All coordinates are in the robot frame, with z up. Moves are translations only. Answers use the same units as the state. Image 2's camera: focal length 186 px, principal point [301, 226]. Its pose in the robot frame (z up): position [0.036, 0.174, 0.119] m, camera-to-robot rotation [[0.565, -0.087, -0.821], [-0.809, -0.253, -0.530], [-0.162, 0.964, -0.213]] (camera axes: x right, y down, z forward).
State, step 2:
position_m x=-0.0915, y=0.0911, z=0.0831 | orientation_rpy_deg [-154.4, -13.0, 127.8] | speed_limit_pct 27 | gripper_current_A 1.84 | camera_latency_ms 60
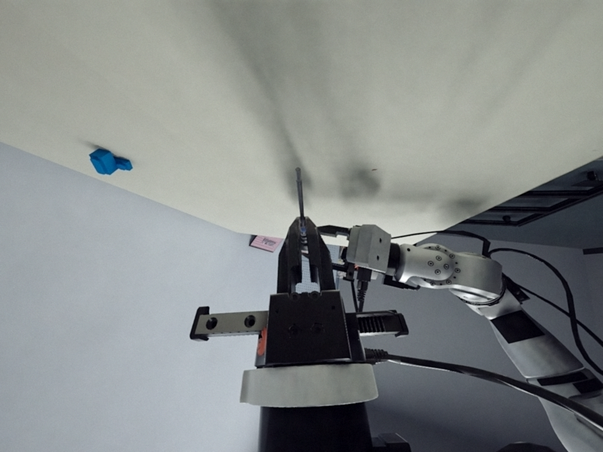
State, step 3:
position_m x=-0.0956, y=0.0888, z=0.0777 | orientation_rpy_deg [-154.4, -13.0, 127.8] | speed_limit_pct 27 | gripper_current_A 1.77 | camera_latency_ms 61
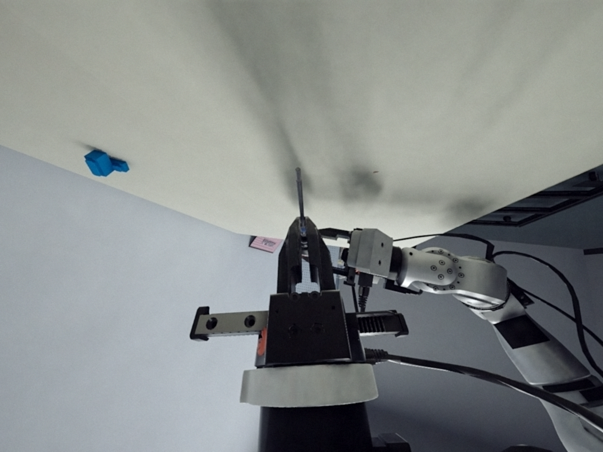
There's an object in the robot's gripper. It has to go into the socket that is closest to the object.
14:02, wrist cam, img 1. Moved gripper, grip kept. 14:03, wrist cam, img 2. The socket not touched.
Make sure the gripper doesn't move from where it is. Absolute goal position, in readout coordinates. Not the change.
x=-0.0956, y=0.0888, z=0.0777

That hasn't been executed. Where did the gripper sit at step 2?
x=-0.0915, y=0.0911, z=0.0831
